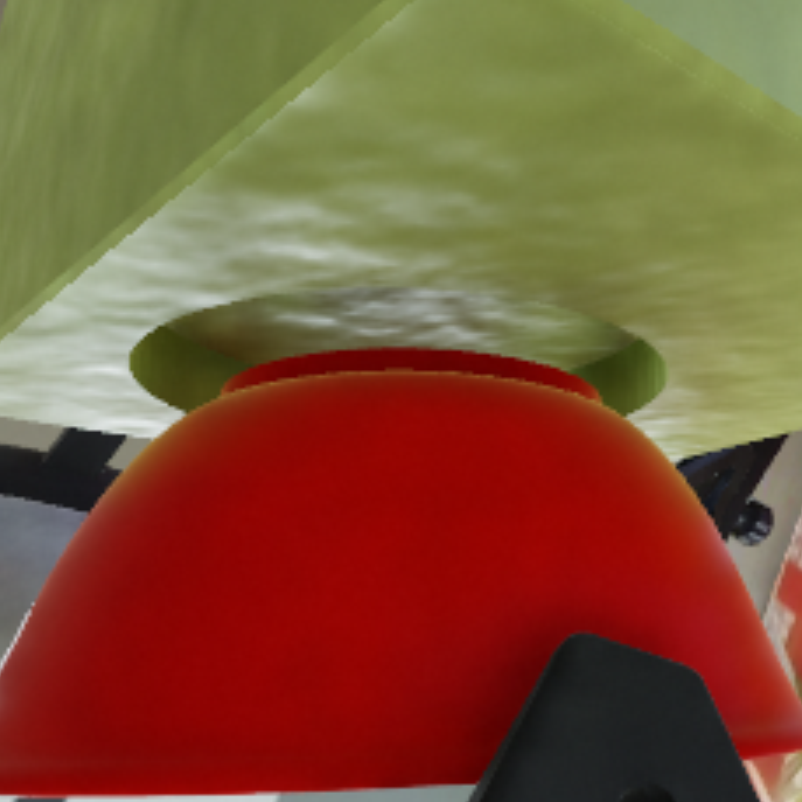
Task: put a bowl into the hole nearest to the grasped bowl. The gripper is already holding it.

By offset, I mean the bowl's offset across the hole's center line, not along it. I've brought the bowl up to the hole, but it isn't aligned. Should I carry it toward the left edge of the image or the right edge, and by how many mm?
The left edge, 0.8 mm
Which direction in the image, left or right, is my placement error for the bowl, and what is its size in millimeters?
Right, 0.8 mm
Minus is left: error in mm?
0.8 mm
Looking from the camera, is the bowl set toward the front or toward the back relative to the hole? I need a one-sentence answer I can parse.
It is set toward the front.
